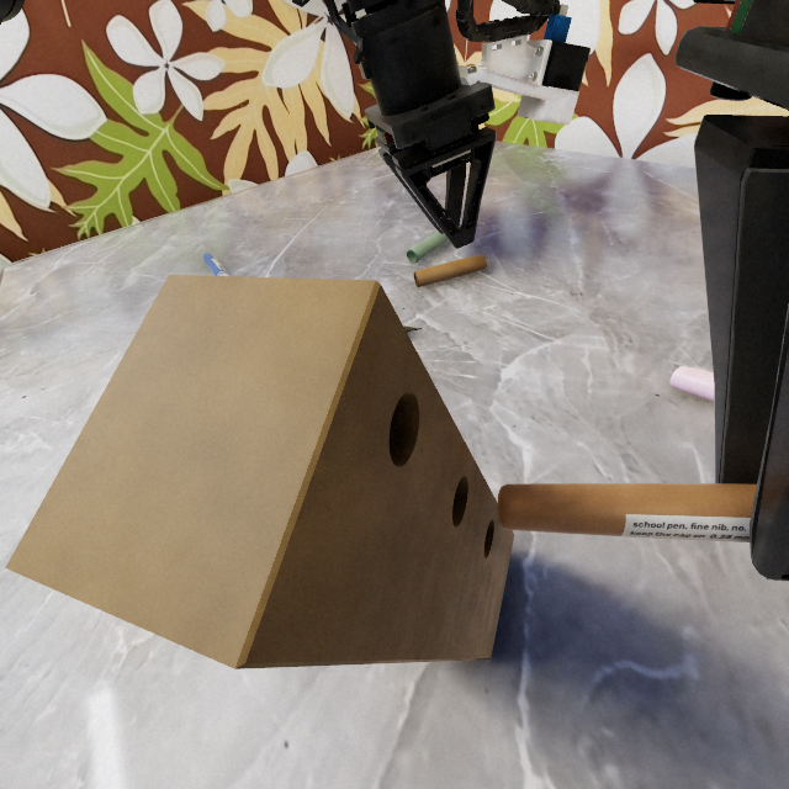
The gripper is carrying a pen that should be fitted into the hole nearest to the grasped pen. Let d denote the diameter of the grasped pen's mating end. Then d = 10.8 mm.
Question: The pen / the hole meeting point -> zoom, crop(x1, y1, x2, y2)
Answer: crop(410, 400, 720, 710)
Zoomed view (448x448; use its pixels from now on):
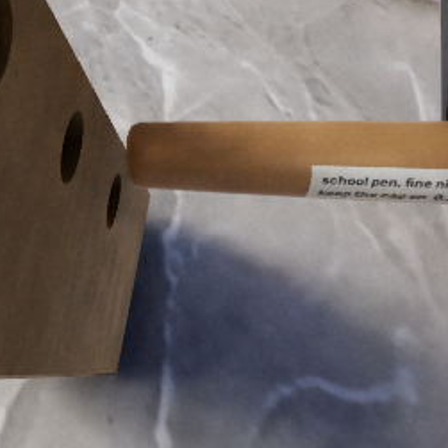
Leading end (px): [128, 154]
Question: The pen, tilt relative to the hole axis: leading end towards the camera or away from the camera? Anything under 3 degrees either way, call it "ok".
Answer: Towards
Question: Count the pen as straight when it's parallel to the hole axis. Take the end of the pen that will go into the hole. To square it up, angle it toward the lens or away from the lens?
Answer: Away from the lens
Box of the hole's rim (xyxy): [60, 110, 83, 184]
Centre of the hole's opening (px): [72, 147]
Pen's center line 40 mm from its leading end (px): [408, 161]
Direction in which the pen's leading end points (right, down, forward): [-1.00, -0.01, 0.08]
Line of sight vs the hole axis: 76 degrees
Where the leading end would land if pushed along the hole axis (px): [72, 142]
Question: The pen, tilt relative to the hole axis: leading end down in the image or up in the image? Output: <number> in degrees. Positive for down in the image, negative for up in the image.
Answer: 10
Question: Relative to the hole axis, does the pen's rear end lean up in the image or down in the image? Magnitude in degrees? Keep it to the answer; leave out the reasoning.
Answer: Up, 10 degrees
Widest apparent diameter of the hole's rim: 75 px
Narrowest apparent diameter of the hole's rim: 19 px
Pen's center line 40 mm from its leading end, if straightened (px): [443, 220]
